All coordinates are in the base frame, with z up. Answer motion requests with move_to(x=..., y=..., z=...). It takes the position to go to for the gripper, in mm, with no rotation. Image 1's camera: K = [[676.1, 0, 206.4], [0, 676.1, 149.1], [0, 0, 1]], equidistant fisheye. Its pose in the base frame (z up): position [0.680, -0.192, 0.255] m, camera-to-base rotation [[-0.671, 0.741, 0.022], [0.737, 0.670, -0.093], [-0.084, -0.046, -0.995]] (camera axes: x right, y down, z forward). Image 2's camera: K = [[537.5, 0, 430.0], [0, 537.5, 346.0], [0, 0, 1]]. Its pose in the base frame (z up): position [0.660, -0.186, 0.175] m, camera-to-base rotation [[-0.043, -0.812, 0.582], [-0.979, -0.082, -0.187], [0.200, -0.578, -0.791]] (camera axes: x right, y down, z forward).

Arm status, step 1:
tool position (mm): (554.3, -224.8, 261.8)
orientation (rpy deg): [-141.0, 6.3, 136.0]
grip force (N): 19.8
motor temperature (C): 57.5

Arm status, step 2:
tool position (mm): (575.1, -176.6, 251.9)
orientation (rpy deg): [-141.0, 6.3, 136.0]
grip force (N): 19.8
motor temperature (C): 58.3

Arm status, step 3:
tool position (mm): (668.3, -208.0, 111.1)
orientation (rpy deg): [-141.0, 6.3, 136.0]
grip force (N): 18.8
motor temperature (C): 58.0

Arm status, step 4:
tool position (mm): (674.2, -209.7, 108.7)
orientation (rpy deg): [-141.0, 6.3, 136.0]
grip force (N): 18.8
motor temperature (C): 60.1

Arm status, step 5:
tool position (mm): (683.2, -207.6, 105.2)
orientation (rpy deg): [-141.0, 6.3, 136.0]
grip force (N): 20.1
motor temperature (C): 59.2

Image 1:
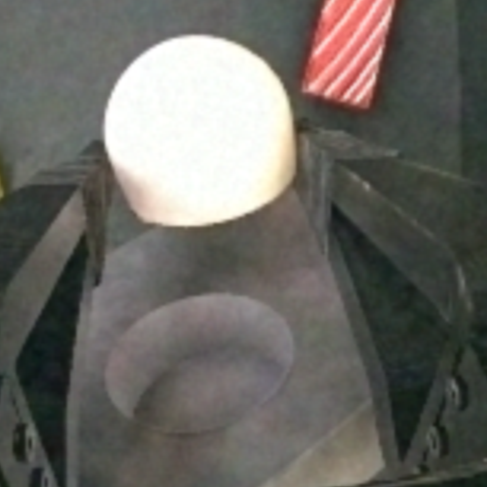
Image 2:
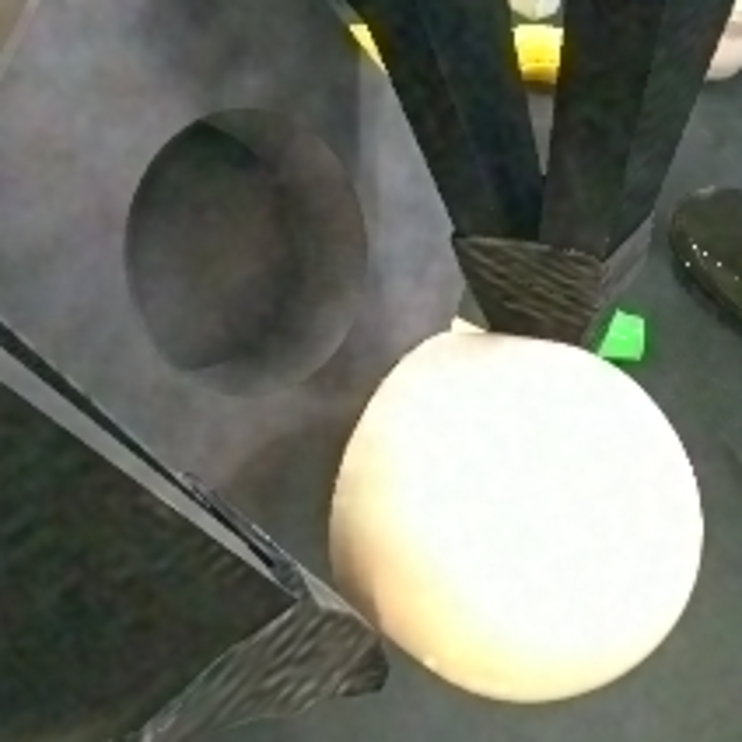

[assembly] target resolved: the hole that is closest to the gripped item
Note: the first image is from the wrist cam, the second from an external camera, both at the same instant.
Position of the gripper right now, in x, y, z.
(683.2, -207.6, 105.2)
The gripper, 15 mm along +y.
move_to(x=683.2, y=-192.6, z=105.2)
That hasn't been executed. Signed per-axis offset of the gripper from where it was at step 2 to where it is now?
(108.1, -31.0, -146.7)
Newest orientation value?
[-141.0, 6.3, 136.0]
